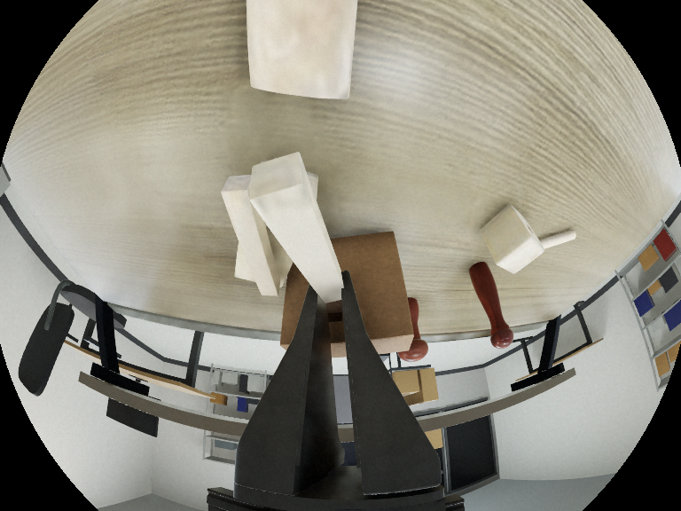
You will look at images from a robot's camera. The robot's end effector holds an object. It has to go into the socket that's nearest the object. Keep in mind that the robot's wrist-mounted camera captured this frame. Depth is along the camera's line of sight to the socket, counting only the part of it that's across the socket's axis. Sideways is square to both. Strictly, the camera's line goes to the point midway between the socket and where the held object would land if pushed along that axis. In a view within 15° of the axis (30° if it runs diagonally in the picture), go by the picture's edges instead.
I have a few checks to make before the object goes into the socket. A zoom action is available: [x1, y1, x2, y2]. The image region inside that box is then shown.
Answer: [270, 180, 410, 320]
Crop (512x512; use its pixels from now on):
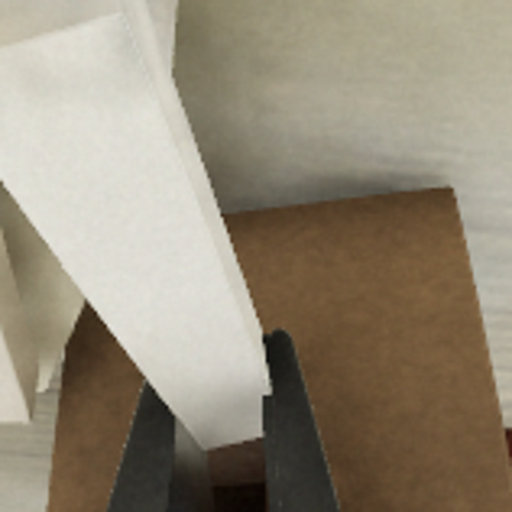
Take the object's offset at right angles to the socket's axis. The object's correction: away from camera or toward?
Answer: Away from the camera.
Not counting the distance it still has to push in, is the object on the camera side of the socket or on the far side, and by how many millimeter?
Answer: On the camera side, 3 mm.
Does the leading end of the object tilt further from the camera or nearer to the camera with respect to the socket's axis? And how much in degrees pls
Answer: Further, 12 deg
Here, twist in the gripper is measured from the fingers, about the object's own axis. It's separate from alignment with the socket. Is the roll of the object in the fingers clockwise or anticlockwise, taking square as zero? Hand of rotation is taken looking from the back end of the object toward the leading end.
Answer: Anticlockwise
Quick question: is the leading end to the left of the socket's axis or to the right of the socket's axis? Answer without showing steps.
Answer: Right
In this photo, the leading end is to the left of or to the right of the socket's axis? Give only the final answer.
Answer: Right
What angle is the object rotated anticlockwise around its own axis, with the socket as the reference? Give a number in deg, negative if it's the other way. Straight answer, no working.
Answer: +8
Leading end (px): (236, 402)
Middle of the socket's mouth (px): (216, 475)
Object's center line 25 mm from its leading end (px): (192, 319)
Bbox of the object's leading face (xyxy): [187, 355, 287, 451]
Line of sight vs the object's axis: 20 deg
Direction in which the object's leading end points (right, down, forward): [0.14, 0.44, 0.89]
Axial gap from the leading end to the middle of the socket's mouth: 20 mm
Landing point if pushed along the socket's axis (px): (263, 475)
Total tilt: 12 deg
